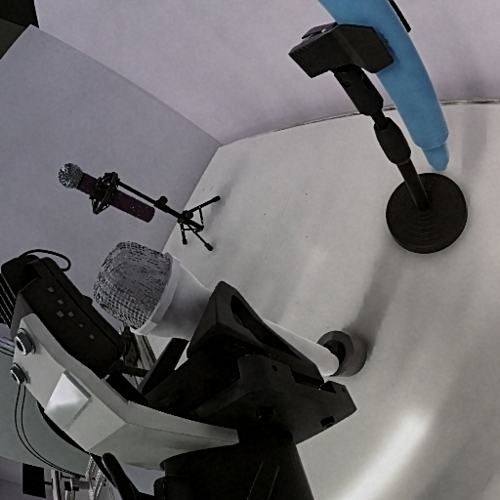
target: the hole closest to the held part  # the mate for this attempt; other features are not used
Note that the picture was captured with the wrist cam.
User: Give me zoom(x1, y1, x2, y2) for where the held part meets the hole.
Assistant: zoom(280, 310, 380, 410)
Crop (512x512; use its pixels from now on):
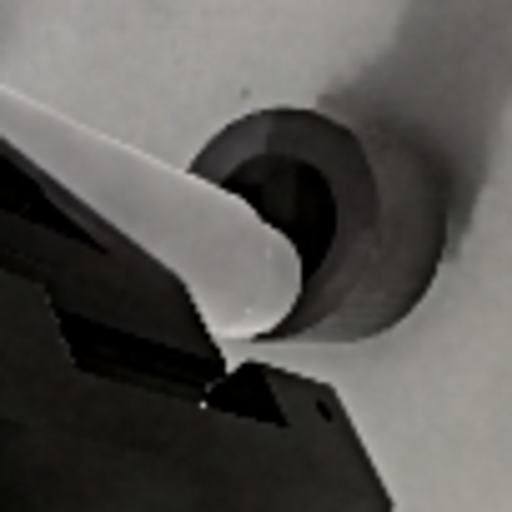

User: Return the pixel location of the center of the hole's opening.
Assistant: (270,223)

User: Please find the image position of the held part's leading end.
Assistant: (252,281)

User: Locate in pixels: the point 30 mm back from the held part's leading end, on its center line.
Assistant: (180,258)

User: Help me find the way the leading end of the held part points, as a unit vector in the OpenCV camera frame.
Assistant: [0.69, 0.48, 0.54]

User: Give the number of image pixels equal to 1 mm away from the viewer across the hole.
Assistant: 4.0

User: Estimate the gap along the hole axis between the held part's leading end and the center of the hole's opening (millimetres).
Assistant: 4.3 mm

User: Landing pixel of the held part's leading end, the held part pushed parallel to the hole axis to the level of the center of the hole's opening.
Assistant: (262,282)

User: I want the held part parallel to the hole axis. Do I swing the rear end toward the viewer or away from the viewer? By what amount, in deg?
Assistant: 0°

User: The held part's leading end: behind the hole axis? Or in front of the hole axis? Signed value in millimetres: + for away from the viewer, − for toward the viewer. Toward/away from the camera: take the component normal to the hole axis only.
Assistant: -0.9

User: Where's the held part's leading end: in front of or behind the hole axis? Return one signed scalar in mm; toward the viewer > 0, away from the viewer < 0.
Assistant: +0.9

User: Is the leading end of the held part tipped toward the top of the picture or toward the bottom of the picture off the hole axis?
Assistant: Down

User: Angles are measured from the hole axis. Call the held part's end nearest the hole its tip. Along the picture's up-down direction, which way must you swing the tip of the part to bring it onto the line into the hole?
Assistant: Upward
